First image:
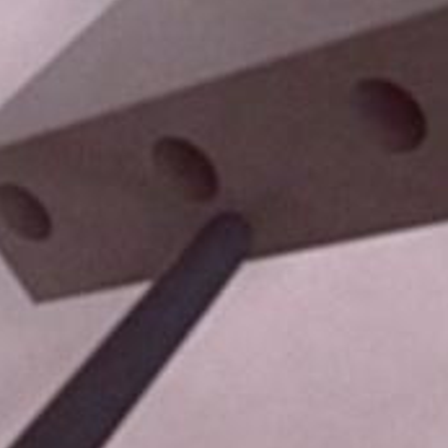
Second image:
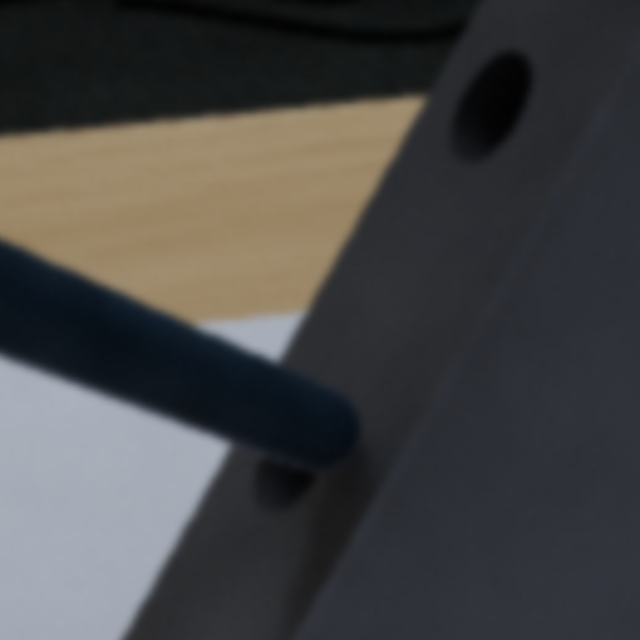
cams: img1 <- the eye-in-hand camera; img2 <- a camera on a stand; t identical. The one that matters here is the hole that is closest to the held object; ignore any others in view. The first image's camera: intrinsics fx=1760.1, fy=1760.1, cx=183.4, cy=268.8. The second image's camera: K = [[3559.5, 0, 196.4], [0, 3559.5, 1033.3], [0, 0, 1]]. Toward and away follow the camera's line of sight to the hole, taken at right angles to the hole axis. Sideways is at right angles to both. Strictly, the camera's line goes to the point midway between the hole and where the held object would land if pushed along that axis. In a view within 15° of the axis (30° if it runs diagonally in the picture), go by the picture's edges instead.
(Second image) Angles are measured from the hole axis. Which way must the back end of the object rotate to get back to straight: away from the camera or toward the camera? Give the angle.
Away from the camera, 3°

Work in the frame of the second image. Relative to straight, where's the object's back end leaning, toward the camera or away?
It's leaning toward the camera.

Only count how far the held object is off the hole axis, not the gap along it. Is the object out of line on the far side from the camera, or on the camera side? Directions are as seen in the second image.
On the camera side, 5.8 mm.

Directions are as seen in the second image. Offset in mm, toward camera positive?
5.8 mm

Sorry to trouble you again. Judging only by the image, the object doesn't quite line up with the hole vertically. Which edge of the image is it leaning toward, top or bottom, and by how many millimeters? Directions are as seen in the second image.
Top, 2.3 mm

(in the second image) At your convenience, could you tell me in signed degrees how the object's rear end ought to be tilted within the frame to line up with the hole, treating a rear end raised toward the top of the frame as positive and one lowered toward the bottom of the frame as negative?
+4°

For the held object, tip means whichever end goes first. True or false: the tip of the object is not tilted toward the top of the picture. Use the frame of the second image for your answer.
False
